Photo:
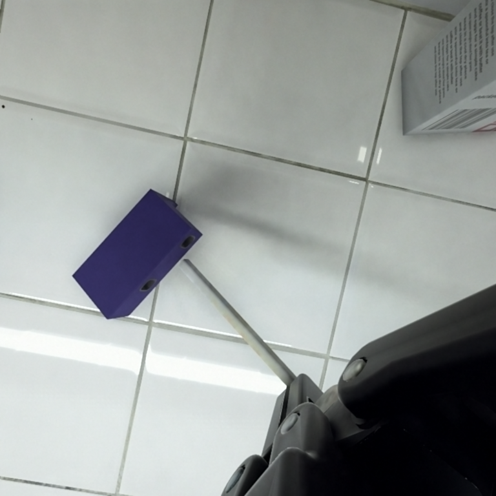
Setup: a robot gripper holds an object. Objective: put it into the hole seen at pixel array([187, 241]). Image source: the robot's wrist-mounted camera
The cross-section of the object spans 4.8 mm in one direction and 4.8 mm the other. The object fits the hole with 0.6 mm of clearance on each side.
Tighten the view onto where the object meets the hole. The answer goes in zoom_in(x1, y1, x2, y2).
zoom_in(130, 200, 230, 300)
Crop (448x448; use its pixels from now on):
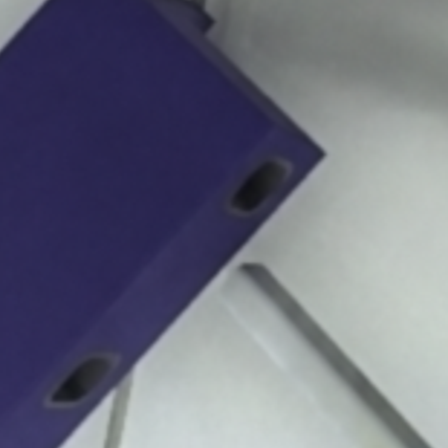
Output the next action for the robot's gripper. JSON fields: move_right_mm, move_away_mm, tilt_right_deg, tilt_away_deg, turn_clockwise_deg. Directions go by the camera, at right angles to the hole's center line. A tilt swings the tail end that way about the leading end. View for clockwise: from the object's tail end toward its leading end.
{"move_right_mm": 7.8, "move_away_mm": -8.0, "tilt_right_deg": 1, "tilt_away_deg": 7, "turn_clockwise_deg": 13}
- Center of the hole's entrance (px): (259,186)
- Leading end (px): (241,281)
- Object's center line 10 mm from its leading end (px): (301,346)
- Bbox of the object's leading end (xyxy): [212, 262, 268, 299]
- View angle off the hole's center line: 66°
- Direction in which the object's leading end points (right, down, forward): [-0.69, -0.64, 0.35]
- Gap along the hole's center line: 3 mm
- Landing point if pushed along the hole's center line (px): (224,263)
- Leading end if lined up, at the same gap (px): (277,204)
